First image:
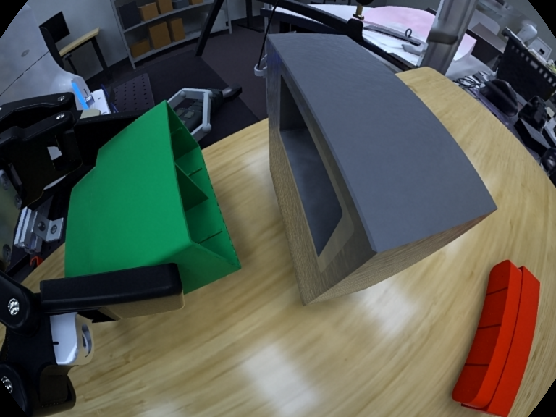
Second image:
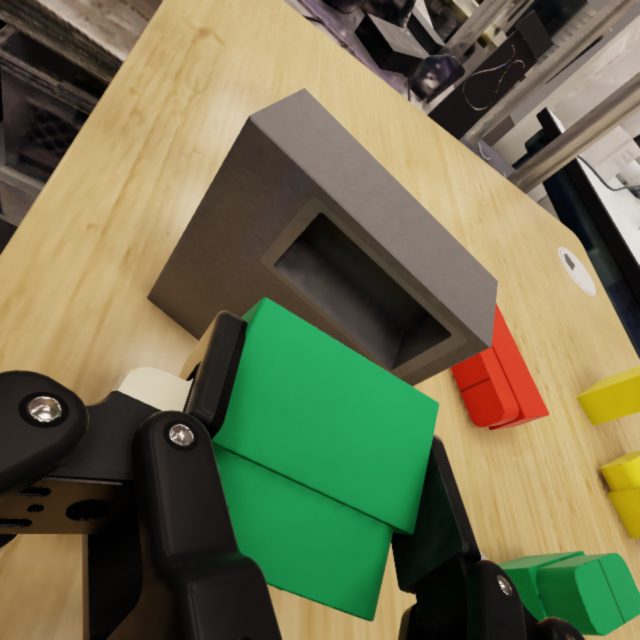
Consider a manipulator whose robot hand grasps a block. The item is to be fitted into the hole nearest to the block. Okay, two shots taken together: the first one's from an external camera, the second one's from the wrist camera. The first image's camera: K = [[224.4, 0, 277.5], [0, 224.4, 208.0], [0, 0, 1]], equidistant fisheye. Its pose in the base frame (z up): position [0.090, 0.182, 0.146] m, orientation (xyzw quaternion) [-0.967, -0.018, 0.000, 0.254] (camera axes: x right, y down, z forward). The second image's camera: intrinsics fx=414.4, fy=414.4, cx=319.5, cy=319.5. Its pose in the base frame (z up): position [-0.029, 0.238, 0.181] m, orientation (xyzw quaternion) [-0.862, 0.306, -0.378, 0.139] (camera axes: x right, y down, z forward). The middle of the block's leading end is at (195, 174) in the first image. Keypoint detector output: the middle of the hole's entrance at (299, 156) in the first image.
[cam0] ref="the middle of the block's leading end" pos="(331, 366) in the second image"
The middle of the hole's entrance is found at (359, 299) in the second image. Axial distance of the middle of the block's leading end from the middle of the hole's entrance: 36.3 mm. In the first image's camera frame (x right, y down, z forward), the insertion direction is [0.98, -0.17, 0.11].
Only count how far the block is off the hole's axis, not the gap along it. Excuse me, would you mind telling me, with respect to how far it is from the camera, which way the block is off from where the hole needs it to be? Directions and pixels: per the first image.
Too near the camera
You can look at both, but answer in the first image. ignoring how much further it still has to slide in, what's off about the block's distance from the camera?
it's too close
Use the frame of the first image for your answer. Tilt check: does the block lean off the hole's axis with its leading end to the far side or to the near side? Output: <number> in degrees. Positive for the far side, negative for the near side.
-2
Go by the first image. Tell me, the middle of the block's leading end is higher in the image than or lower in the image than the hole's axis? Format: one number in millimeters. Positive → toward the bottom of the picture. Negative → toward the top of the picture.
0
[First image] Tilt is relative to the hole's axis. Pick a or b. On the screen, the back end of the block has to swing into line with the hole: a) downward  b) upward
b
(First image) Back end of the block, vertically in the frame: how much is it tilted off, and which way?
18°, down
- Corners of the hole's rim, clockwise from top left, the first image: (280, 73), (343, 213), (318, 258), (279, 132)
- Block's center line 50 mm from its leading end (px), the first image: (101, 236)
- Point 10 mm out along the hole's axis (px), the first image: (271, 160)
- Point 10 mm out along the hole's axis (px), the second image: (351, 315)
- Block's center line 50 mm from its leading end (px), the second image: (270, 538)
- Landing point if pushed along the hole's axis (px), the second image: (364, 300)
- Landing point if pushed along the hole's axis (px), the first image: (300, 157)
